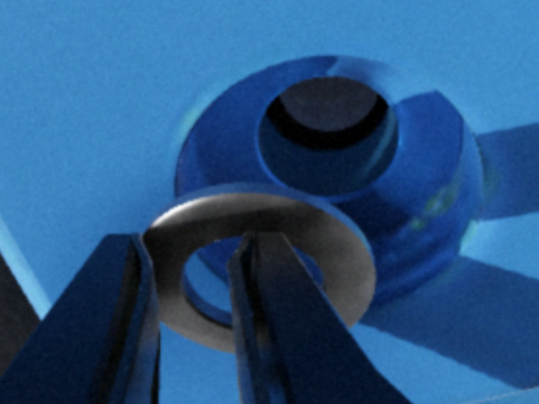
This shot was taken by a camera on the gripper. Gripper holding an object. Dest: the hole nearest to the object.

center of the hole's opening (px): (330, 200)
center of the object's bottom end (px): (254, 271)
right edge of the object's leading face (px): (374, 275)
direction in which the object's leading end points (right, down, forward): [0.12, -0.55, 0.82]
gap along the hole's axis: 7.6 mm
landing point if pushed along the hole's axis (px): (258, 235)
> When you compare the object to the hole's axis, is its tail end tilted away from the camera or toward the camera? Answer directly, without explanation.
away
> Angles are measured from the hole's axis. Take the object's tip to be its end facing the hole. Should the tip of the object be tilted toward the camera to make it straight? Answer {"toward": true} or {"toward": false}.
{"toward": false}
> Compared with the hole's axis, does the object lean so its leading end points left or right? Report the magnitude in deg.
right, 0.2°
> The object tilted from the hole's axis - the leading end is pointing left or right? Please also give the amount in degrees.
right, 0.2°
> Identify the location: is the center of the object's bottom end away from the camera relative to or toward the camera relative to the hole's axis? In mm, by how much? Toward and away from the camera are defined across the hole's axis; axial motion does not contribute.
away, 6.0 mm
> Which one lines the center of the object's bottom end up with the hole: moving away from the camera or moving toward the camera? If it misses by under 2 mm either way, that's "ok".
toward
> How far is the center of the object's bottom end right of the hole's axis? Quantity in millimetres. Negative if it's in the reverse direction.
-9.3
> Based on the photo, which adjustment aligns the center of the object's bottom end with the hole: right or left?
right
